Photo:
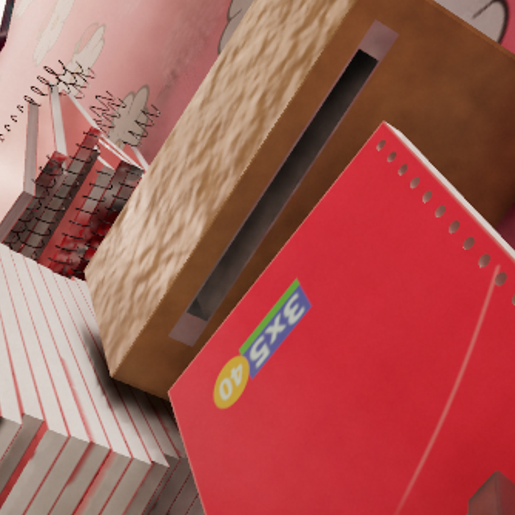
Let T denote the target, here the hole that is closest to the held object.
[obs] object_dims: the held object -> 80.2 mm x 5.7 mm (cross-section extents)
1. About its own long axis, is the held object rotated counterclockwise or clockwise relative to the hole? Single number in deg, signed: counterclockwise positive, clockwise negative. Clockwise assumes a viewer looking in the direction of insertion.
-3.9

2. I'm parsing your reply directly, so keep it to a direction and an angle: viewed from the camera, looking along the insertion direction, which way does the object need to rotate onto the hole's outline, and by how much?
counterclockwise 3.9°

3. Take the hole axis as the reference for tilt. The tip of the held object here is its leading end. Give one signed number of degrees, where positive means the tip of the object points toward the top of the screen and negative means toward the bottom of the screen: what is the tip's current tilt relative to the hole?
3.1

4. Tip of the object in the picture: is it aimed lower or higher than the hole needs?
higher

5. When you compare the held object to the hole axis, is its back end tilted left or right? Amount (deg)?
Left, 0.2 deg

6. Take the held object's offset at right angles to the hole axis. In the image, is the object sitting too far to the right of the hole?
No

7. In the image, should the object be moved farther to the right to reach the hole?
Yes

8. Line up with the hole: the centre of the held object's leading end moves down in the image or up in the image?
Up

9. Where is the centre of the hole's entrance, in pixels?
(280, 189)

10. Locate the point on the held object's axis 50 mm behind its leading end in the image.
(357, 402)

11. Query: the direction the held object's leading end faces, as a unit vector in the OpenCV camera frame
[-0.25, -0.40, 0.88]

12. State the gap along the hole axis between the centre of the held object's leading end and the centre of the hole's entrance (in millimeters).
32.5 mm

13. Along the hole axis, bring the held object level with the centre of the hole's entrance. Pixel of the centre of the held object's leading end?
(245, 207)

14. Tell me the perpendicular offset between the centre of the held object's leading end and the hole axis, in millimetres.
10.1 mm
